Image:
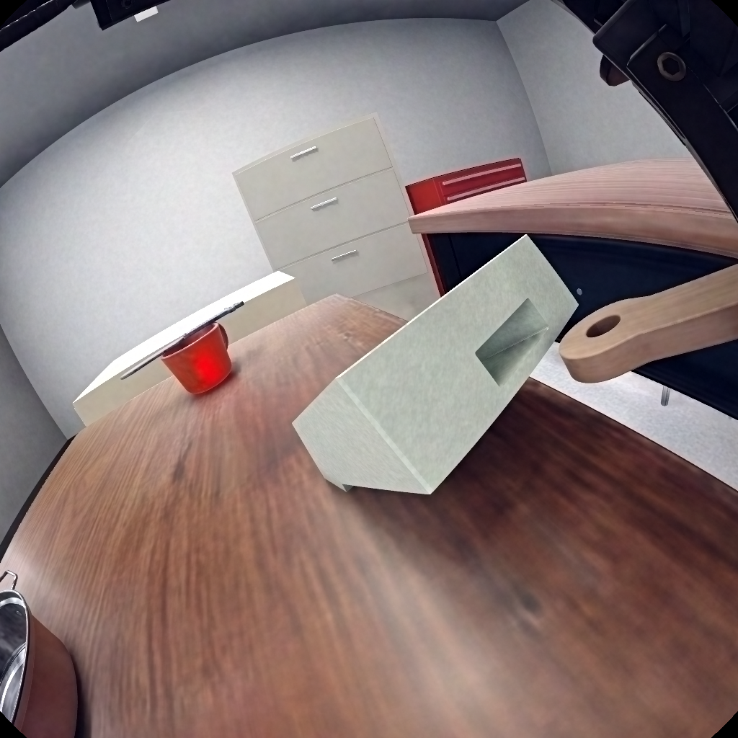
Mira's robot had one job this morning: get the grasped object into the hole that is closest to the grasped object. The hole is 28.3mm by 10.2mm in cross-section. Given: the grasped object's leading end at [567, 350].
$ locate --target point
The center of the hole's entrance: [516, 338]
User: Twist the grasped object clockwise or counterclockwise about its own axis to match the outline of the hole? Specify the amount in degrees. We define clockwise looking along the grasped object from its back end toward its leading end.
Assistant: 0°

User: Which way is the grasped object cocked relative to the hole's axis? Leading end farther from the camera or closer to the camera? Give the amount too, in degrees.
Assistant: Closer, 2°

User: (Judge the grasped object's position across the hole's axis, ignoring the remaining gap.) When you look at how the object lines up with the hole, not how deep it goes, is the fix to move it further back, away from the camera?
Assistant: No

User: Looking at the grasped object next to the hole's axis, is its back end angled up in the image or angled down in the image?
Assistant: Down

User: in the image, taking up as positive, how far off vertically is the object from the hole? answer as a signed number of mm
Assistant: -8.1 mm

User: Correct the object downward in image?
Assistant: No
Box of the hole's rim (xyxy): [474, 297, 549, 389]
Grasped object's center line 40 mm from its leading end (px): [715, 306]
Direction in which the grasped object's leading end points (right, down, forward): [-0.40, 0.18, 0.90]
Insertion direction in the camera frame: [-0.33, 0.27, 0.90]
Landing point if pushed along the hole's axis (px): [552, 357]
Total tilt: 7°
